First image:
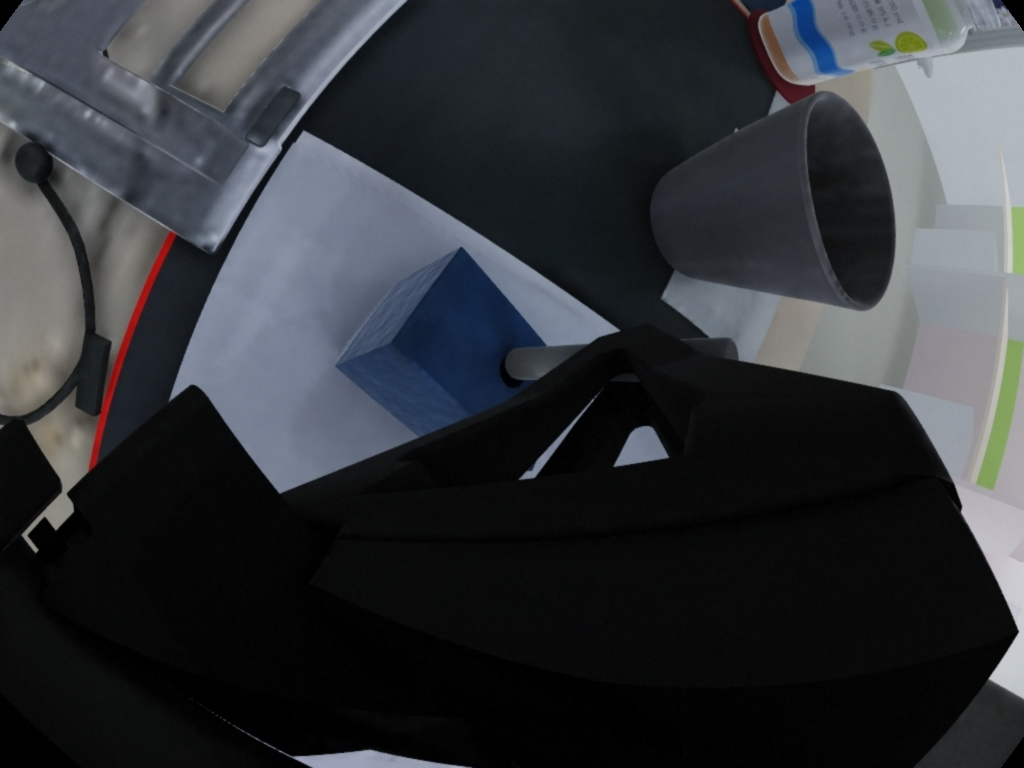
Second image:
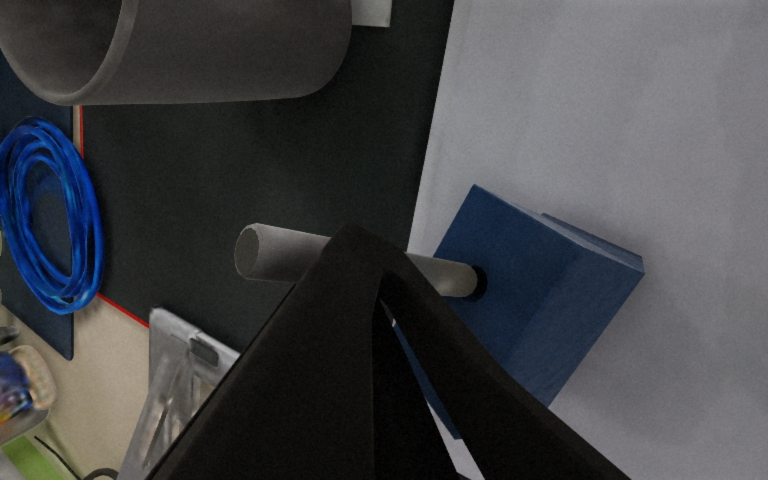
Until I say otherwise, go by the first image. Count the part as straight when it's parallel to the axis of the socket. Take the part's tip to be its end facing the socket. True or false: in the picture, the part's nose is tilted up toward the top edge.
True
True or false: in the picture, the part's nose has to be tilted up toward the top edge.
False
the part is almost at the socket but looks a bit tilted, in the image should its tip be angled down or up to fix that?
its tip should be angled down.
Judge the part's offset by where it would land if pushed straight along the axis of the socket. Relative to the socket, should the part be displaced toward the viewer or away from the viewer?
Toward the viewer
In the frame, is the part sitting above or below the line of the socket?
Above
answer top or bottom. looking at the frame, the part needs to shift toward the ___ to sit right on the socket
bottom
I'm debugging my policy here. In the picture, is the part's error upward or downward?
Upward
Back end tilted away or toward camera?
toward
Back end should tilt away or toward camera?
away
